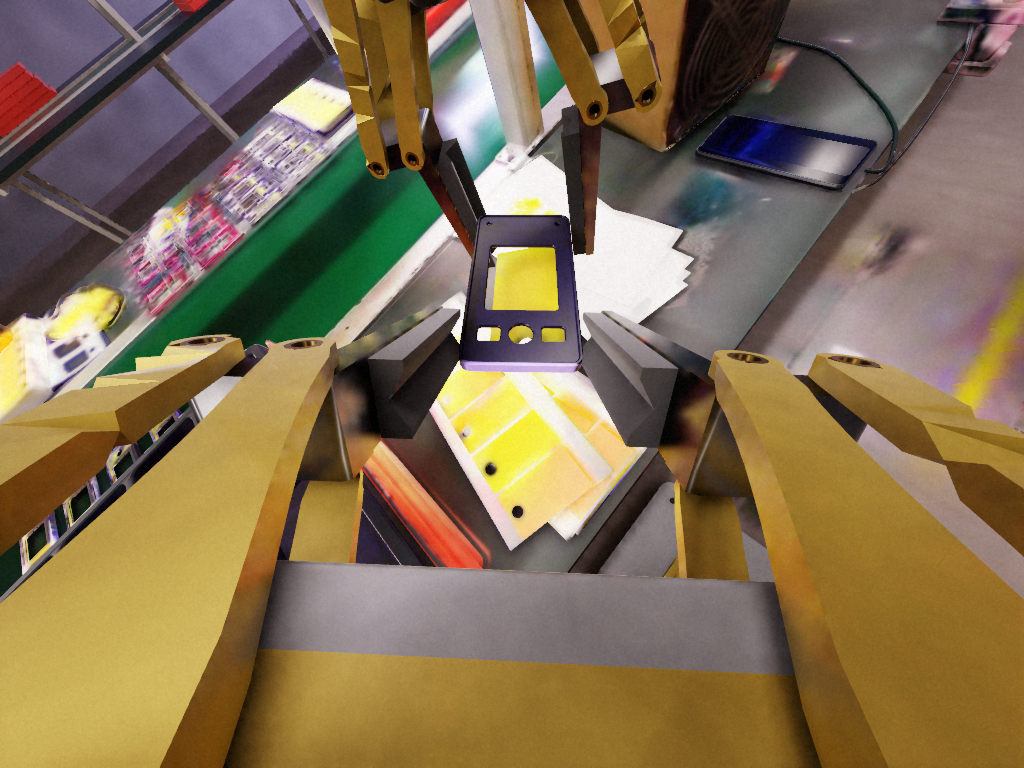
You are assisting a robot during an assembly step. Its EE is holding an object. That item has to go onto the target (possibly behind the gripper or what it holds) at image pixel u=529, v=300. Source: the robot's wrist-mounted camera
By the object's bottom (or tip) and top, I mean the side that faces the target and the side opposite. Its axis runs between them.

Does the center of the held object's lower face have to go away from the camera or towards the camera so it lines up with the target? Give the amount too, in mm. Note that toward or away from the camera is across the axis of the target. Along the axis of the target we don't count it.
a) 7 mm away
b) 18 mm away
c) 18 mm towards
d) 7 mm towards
a
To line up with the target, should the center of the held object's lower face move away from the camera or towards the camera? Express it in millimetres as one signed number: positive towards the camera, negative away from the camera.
-7
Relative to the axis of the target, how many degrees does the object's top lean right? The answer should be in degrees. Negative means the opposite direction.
16
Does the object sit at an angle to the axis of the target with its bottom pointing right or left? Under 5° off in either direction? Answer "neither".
left
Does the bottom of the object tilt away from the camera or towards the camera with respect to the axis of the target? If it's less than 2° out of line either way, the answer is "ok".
towards
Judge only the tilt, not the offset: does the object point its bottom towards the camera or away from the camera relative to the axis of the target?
towards
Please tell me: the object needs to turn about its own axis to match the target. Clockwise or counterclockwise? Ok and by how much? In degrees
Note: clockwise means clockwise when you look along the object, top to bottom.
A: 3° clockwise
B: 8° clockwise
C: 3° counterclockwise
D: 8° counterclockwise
A
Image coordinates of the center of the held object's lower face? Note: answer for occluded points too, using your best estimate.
(521, 286)
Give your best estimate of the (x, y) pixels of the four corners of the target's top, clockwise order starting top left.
(497, 253), (567, 241), (569, 359), (486, 364)
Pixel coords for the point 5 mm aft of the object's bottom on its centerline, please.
(522, 278)
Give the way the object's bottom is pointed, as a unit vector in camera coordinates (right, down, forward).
[0.01, 0.49, 0.87]
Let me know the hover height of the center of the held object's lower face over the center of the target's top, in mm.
21 mm
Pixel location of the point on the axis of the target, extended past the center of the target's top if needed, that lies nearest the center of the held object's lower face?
(520, 275)
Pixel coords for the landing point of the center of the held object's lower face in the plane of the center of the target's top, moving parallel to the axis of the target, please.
(530, 310)
